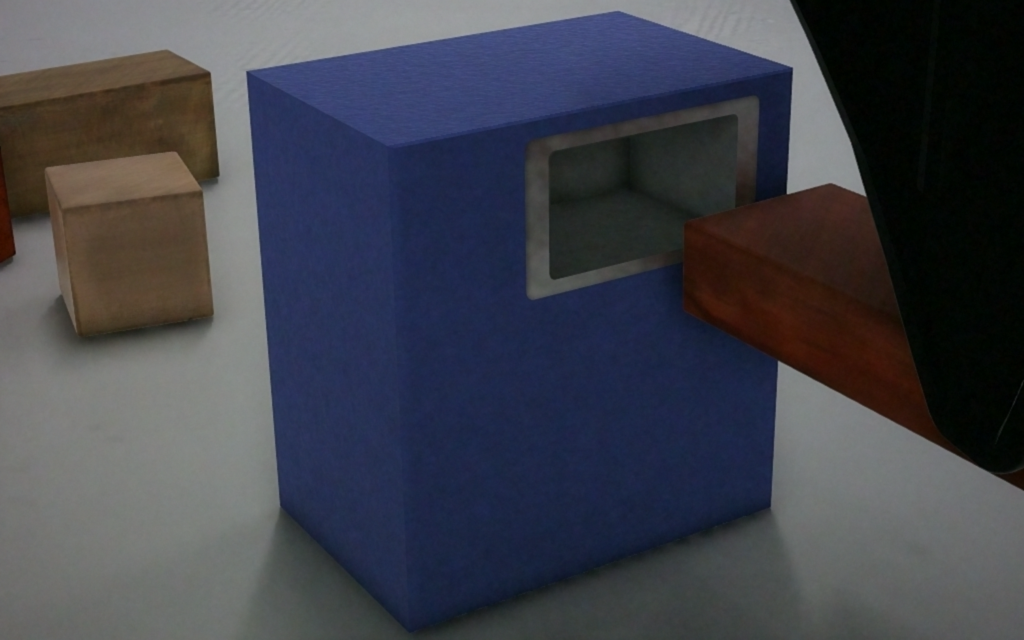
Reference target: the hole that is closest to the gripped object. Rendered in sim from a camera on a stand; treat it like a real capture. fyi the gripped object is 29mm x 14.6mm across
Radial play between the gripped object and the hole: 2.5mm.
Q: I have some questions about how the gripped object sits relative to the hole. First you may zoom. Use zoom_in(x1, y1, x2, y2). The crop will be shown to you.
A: zoom_in(424, 0, 1024, 600)
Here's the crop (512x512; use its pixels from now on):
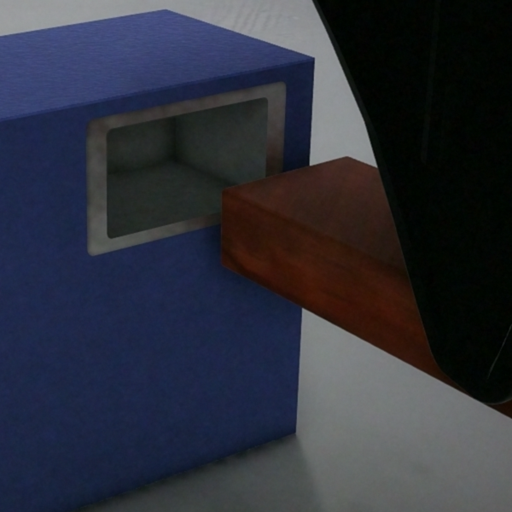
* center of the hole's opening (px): (189, 166)
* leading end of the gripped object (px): (284, 209)
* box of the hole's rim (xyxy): [106, 96, 268, 240]
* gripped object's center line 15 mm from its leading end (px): (340, 235)
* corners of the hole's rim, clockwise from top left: (106, 129), (268, 96), (264, 200), (106, 240)
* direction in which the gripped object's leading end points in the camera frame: [-0.53, -0.33, 0.78]

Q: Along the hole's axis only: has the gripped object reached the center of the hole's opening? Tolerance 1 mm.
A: no
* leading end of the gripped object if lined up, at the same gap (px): (208, 176)
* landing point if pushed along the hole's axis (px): (263, 199)

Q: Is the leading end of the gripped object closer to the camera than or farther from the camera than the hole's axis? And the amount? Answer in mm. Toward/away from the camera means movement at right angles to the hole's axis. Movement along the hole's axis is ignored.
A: 19.4 mm farther

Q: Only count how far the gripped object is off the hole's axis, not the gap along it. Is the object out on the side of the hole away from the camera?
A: Yes

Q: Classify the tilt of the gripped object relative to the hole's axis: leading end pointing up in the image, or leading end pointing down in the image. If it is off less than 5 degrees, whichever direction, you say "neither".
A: neither

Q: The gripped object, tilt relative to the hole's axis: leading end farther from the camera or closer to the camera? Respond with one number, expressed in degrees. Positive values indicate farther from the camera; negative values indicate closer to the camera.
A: 0

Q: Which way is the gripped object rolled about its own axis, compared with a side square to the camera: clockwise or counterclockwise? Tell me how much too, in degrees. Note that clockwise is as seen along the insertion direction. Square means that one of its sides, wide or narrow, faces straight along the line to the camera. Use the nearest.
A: 31 degrees counterclockwise

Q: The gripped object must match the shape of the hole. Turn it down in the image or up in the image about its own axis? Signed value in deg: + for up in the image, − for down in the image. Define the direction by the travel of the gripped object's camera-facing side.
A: +1

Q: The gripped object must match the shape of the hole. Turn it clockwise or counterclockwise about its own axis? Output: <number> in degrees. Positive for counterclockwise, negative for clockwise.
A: -1
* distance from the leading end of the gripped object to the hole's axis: 19.4 mm
